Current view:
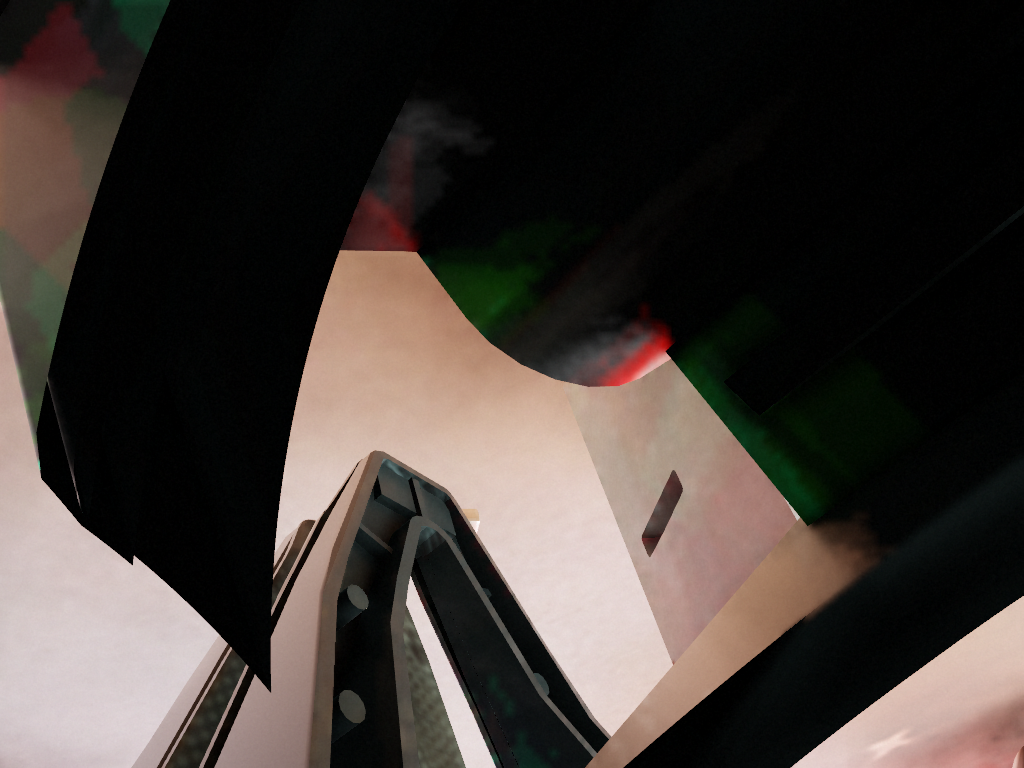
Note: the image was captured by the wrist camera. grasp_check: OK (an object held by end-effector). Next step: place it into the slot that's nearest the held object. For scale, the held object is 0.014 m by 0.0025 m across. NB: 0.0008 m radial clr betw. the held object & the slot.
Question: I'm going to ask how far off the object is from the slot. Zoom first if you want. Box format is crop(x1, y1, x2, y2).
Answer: crop(380, 300, 760, 680)
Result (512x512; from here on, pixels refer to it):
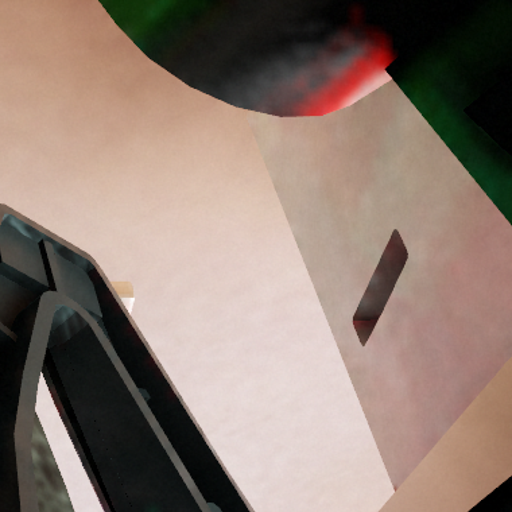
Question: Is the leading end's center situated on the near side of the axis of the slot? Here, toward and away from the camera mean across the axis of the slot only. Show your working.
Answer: Leading end at (131, 298), slot at (379, 289)
Gap along the axis ≈ 27.5 mm
Pushed straight in, it lands at (381, 284)
Its miss has a component of 2.8 px to the near side
Scale that way ≈ 4.3 px/mm
Offset = 2.8 / 4.3 = 0.7 mm
Answer: yes
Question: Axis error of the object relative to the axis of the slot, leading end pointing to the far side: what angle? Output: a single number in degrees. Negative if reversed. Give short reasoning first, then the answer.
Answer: If it were straight, the object would be seen about 74° from end-on
It's seen about 76° from end-on
Its rear end leans 76 - 74 = 2° to the far side, so its leading end points to the near side
Answer: -2
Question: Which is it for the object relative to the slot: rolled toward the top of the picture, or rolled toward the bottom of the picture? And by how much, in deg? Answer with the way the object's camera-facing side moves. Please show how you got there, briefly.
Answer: Across its leading end, its midline runs from (129, 289) to (133, 308)
Matched to the slot, that would run from (130, 288) to (133, 308)
So it's rolled about 2° toward the top of the picture
Answer: 2° up
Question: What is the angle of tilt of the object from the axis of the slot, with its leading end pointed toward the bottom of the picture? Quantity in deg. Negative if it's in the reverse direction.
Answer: 3
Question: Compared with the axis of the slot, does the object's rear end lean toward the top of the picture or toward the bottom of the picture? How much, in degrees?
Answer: 3° up
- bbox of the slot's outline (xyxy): [352, 231, 407, 343]
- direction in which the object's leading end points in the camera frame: [0.96, 0.04, 0.27]
